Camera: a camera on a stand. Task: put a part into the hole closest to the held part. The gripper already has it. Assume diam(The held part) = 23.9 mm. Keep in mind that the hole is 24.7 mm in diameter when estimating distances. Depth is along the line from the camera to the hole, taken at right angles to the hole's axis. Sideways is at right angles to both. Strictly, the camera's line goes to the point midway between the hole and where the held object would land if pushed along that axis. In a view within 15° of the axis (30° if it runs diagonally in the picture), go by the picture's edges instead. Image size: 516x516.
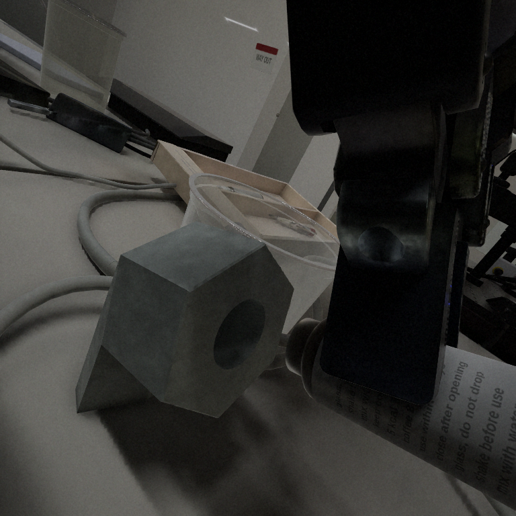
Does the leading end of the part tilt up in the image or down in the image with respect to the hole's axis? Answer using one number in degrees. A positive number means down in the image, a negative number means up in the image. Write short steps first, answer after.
Leading end at [302, 344]
30 mm back along its center line: [413, 391]
If it were straight, that would be at [411, 401]
The difference has a component of 9.5 px up in the image
At about 4.48 px/mm, that's 9.5 / 4.48 = 2.1 mm
Its back end leans asin(2.1 / 30) = 4° that way, so its leading end points down in the image
=> +4
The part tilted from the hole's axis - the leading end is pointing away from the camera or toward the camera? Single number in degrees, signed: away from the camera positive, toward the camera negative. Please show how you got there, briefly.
If it were straight, the part would be seen about 68° from end-on
It's seen about 61° from end-on
Its back end leans 68 - 61 = 7° toward the camera, so its leading end points away from the camera
=> +7
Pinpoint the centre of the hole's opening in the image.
[241, 334]
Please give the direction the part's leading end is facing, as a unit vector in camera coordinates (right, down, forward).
[-0.73, -0.16, 0.66]
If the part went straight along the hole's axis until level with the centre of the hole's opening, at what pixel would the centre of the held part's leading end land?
[247, 316]
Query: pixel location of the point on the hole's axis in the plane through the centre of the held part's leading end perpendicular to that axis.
[295, 365]
